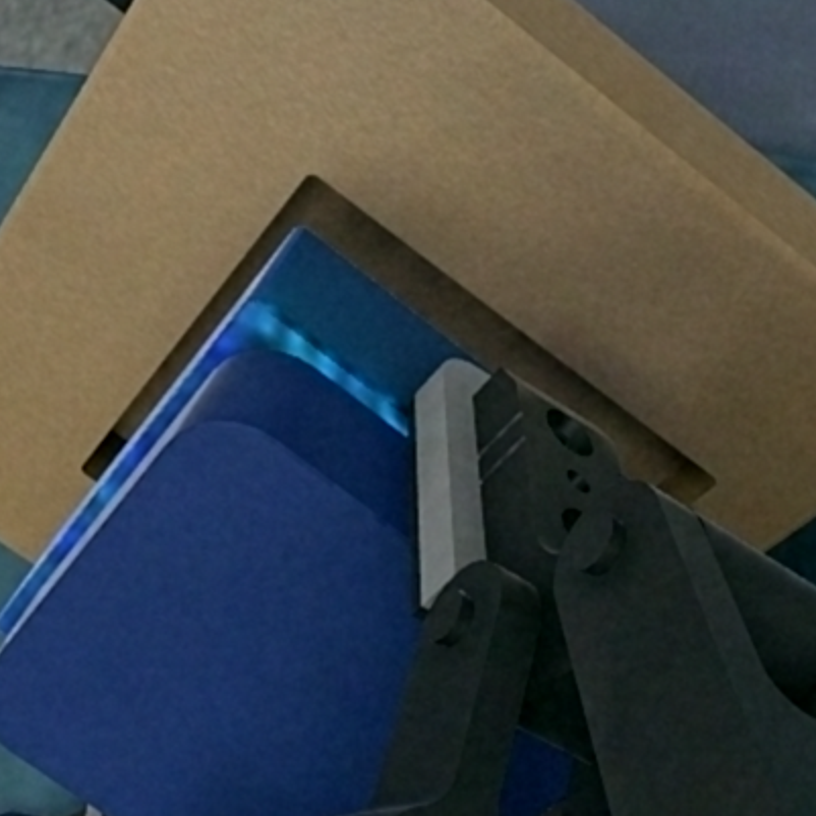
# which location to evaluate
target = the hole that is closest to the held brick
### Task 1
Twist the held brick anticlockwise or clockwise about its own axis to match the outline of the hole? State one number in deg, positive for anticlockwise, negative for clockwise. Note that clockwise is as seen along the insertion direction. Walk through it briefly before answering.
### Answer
Across its leading end, its midline runs from (170, 388) to (531, 655)
Matched to the hole, that would run from (170, 387) to (531, 656)
So it's rolled about 0°
So: 0
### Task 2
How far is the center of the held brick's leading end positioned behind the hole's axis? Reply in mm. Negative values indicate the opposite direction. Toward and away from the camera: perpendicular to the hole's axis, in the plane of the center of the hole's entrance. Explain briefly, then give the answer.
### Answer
Leading end at (355, 525), hole at (376, 475)
Gap along the axis ≈ 11.4 mm
Pushed straight in, it lands at (375, 475)
Its miss has a component of 0.3 px toward the viewer
Scale that way ≈ 5.17 px/mm
Offset = 0.3 / 5.17 = 0.1 mm
So: -0.1
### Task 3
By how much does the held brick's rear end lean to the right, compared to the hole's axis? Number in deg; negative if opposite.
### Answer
0
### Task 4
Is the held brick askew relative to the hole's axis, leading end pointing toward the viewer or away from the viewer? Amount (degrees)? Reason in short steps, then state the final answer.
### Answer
Leading end at (355, 525)
30 mm back along its center line: (304, 660)
If it were straight, that would be at (292, 683)
The difference has a component of 24.2 px toward the viewer
At about 5.37 px/mm, that's 24.2 / 5.37 = 4.5 mm
Its rear end leans asin(4.5 / 30) = 9° that way, so its leading end points away from the viewer
So: away, 9 degrees
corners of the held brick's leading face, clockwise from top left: (301, 219), (687, 519), (399, 772), (59, 530)
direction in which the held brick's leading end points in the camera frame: [0.20, -0.48, 0.85]
